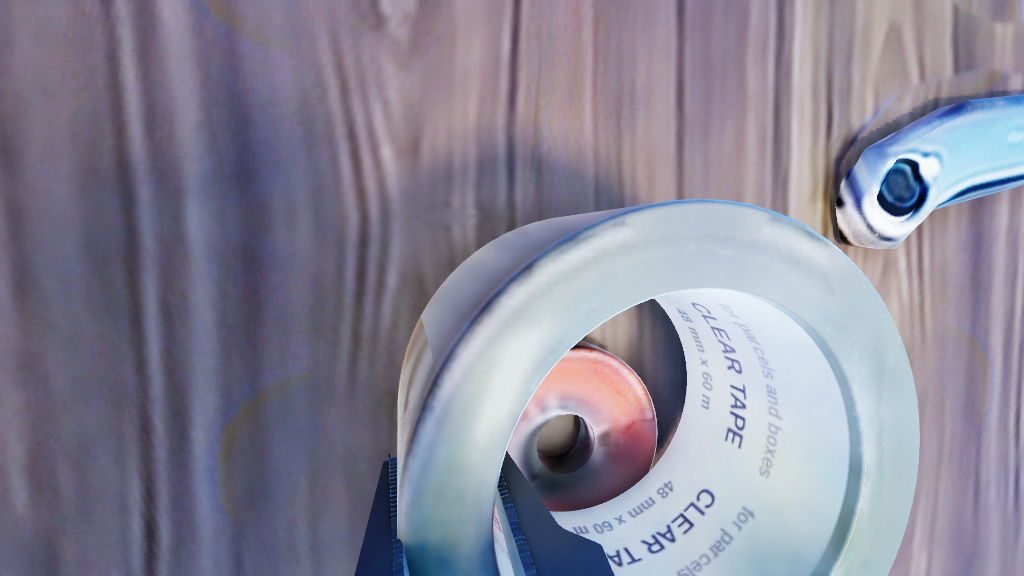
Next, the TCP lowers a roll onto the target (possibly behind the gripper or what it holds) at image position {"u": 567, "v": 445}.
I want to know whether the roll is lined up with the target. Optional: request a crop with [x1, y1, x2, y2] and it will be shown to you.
[250, 96, 730, 576]
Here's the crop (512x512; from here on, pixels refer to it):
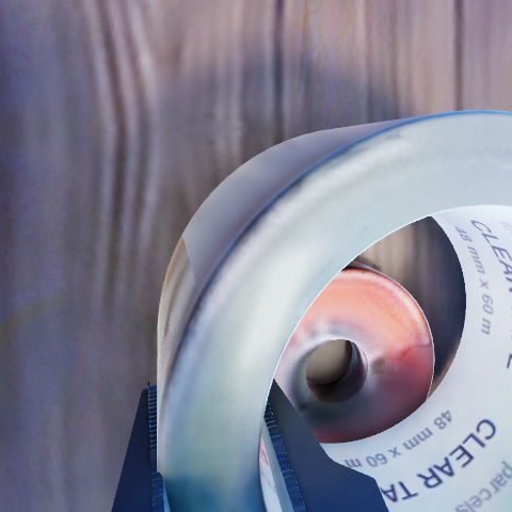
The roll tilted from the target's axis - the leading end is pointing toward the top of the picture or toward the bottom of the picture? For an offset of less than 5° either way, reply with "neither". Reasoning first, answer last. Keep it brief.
Leading end at (349, 316)
50 mm back along its center line: (436, 390)
If it were straight, that would be at (433, 388)
The difference has a component of 2.9 px toward the bottom of the picture
At about 4.54 px/mm, that's 2.9 / 4.54 = 0.6 mm
Its back end leans asin(0.6 / 50) = 1° that way, so its leading end points toward the top of the picture
Answer: neither
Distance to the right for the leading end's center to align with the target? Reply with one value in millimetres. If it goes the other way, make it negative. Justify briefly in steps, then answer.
Leading end at (349, 316), target at (338, 373)
Gap along the axis ≈ 2.6 mm
Pushed straight on, it lands at (346, 314)
Its miss has a component of 6.9 px to the right
Scale that way ≈ 3.01 px/mm
Offset = 6.9 / 3.01 = 2.3 mm
Answer: -2.3
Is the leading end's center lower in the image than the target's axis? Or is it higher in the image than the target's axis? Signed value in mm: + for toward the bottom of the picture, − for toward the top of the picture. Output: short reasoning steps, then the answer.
Leading end at (349, 316), target at (338, 373)
Gap along the axis ≈ 2.6 mm
Pushed straight on, it lands at (346, 314)
Its miss has a component of 58.1 px toward the top of the picture
Scale that way ≈ 3.08 px/mm
Offset = 58.1 / 3.08 = 18.9 mm
Answer: -18.9
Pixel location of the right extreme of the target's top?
(436, 363)
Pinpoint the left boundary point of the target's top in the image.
(231, 383)
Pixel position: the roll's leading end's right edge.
(511, 304)
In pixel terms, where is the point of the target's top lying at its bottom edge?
(337, 475)
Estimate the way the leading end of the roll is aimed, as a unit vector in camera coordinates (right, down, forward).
[-0.23, -0.10, 0.97]
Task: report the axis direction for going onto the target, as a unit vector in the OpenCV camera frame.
[-0.22, -0.08, 0.97]
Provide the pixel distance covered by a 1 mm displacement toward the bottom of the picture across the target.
3.1
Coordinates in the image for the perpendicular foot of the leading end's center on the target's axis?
(341, 376)
